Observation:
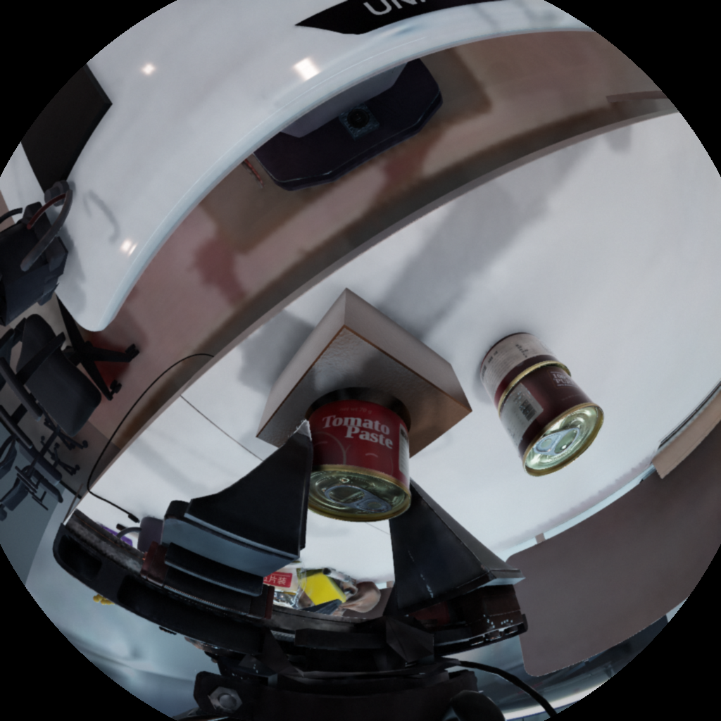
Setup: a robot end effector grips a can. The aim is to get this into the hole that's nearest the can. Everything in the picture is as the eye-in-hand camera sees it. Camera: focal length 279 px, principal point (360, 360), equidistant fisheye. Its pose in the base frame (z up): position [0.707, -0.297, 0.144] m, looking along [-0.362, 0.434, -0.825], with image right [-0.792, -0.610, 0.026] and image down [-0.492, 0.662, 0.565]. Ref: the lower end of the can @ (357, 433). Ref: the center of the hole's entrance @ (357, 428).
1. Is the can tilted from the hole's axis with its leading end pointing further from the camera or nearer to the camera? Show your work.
Leading end at (357, 433)
30 mm back along its center line: (350, 484)
If it were straight, that would be at (358, 483)
The difference has a component of 1.5 px further from the camera
At about 1.09 px/mm, that's 1.5 / 1.09 = 1.4 mm
Its back end leans asin(1.4 / 30) = 3° that way, so its leading end points nearer to the camera
Answer: nearer
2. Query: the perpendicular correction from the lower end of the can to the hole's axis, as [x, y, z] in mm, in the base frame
[-0.3, 0.1, 0.0]
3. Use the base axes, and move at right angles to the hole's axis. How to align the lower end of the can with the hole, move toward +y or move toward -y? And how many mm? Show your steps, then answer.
Move to the right ≈ 0.2 mm, along [-0.79, -0.62, 0.00]
Move further from the camera ≈ 0.2 mm, along [-0.62, 0.79, 0.00]
y: 0.2 × -0.62 + 0.2 × 0.79 = 0.0 mm
Answer: 0.0 mm
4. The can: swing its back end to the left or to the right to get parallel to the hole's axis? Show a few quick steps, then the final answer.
Leading end at (357, 433)
30 mm back along its center line: (350, 484)
If it were straight, that would be at (358, 483)
The difference has a component of 8.1 px to the left
At about 2.24 px/mm, that's 8.1 / 2.24 = 3.6 mm
Its back end leans asin(3.6 / 30) = 7° that way, so its leading end points to the right
Answer: right
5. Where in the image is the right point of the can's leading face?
(407, 436)
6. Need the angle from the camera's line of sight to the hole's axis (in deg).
48 deg
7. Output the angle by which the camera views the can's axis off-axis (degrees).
52 deg
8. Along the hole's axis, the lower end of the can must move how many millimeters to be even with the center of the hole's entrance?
4.0 mm
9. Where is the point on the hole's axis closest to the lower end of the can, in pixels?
(357, 433)
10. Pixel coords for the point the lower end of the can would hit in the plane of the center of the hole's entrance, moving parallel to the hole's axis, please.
(357, 427)
